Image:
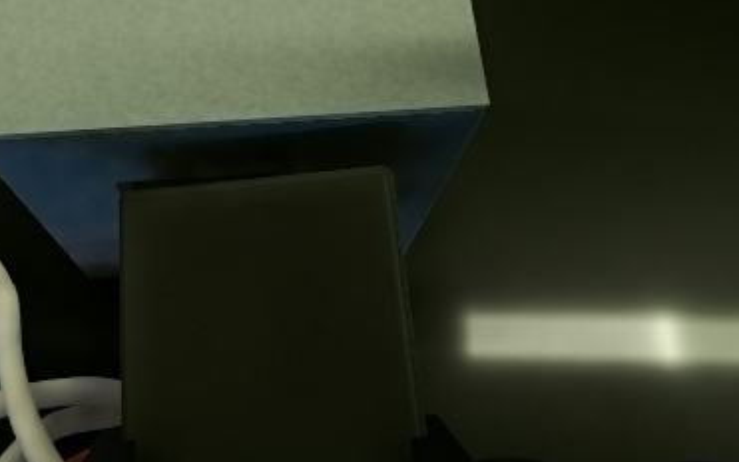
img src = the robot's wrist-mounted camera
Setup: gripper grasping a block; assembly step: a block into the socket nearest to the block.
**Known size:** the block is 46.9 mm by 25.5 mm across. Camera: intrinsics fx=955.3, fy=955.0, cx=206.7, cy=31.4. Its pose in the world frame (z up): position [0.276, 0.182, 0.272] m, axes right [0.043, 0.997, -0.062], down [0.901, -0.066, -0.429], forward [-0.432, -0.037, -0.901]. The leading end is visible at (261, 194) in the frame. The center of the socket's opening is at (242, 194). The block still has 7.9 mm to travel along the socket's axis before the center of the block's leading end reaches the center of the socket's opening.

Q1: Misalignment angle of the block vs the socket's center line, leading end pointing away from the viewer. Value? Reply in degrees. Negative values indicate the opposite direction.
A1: -2
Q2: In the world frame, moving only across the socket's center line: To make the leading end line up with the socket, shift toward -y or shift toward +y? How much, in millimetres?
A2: -y, 3.7 mm
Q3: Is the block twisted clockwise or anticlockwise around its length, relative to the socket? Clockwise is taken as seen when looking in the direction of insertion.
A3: Anticlockwise
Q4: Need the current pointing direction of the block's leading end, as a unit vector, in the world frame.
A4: [-1.00, 0.00, 0.03]
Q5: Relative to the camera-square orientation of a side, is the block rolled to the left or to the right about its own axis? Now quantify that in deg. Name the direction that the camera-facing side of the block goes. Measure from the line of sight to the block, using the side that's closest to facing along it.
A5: Left, 7°
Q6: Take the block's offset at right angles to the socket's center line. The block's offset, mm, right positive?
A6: 3.7 mm
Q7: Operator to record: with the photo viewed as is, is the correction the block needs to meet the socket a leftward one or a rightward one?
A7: Leftward
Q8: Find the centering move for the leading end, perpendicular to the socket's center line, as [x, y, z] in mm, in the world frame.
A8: [0.0, -3.7, -27.5]
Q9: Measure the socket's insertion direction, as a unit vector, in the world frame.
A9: [-1.00, 0.00, 0.00]
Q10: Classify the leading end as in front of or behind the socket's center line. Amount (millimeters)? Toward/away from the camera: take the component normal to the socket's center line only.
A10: In front, 27.5 mm
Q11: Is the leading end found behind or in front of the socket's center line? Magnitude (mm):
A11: In front, 27.5 mm
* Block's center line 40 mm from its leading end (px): (279, 435)
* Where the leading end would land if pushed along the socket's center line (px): (258, 152)
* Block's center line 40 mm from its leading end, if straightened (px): (278, 434)
